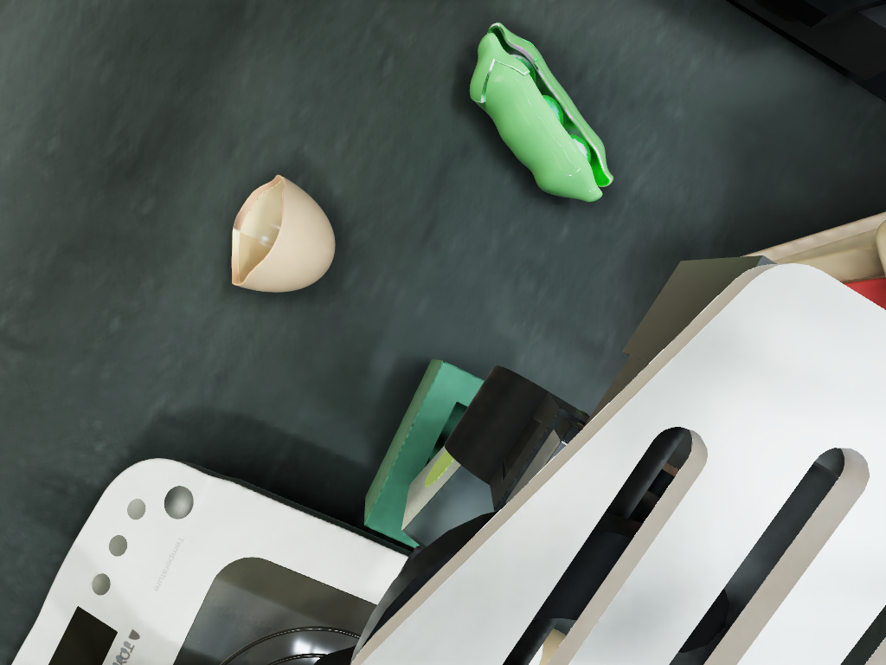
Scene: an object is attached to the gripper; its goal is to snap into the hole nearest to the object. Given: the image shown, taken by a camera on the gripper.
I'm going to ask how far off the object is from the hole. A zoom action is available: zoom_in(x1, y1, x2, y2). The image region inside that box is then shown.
zoom_in(310, 360, 560, 610)
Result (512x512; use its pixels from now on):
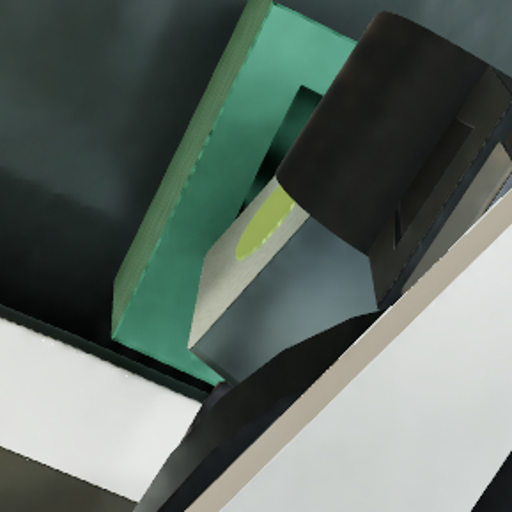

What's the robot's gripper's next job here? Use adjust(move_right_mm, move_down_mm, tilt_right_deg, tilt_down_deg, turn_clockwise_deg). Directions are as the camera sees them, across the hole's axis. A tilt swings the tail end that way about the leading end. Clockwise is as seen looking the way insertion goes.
adjust(-0.3, 0.5, 8, -8, -14)

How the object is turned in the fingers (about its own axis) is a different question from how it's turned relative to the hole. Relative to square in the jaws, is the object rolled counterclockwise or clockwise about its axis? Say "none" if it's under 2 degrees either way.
clockwise

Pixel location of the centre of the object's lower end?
[320, 215]

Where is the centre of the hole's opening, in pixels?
[310, 207]

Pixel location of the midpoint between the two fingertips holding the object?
[338, 264]

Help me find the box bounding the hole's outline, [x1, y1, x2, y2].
[207, 83, 410, 331]

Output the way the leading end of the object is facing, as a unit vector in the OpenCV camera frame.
[0.01, -0.11, 0.99]

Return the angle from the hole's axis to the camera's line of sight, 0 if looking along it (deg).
14 degrees

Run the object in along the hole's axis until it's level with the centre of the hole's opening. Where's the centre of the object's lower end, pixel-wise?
[311, 204]

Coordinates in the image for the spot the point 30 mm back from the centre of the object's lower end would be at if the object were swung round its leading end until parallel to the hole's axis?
[354, 256]

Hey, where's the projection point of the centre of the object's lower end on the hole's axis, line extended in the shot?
[319, 218]
